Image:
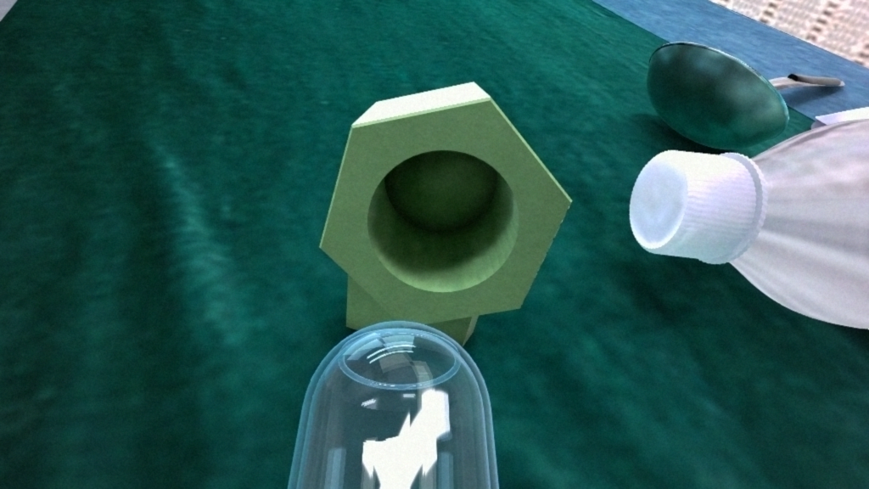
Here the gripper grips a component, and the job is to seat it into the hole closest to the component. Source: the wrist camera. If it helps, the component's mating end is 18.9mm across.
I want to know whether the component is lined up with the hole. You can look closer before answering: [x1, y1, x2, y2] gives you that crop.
[170, 69, 590, 489]
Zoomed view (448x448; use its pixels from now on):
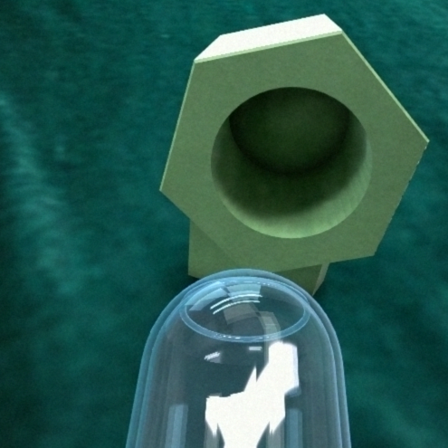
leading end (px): (246, 282)
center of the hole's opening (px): (291, 167)
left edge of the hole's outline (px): (210, 163)
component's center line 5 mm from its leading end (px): (244, 325)
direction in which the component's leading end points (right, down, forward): [-0.01, -0.75, 0.66]
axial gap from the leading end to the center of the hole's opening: 20.9 mm
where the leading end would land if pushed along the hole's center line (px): (256, 201)
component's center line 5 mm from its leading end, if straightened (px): (243, 311)
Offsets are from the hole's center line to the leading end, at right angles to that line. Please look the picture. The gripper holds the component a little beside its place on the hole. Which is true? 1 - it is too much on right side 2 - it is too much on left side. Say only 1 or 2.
2
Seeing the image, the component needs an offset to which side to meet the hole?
The right
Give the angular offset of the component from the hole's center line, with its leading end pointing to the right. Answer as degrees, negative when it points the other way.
-2
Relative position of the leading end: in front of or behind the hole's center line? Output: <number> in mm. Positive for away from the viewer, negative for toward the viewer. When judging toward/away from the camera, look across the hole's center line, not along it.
+5.5
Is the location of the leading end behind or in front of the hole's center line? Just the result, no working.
behind
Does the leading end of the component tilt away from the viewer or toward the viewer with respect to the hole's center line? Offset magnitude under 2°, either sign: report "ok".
toward
